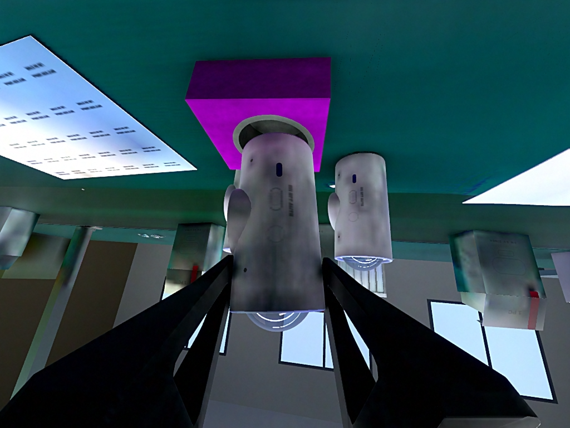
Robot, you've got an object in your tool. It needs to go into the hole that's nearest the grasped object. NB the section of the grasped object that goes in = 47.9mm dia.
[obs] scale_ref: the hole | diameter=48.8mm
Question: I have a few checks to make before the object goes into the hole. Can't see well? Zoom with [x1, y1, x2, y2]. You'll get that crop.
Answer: [80, 40, 400, 360]
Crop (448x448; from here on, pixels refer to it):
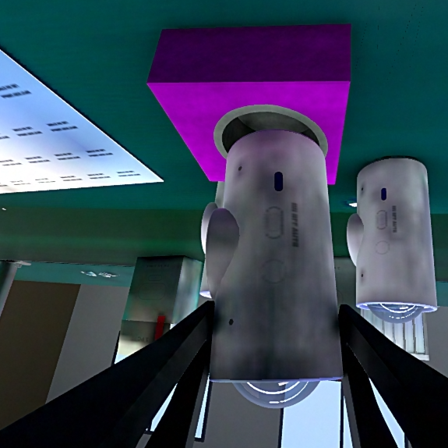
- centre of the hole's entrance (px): [270, 147]
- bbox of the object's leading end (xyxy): [227, 126, 324, 190]
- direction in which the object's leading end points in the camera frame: [-0.02, -0.92, 0.39]
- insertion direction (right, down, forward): [0.08, -0.95, 0.31]
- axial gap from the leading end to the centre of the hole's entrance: 8.8 mm
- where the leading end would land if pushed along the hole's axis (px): [277, 148]
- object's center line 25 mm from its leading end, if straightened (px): [271, 210]
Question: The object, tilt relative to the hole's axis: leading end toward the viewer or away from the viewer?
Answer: away
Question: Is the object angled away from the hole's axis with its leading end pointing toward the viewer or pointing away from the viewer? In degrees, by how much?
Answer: 6 degrees away
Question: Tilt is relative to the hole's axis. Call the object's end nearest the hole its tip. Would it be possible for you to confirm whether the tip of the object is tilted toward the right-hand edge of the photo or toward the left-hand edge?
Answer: It is tilted toward the left-hand edge.
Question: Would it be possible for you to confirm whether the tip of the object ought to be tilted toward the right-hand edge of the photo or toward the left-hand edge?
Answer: It ought to be tilted toward the right-hand edge.
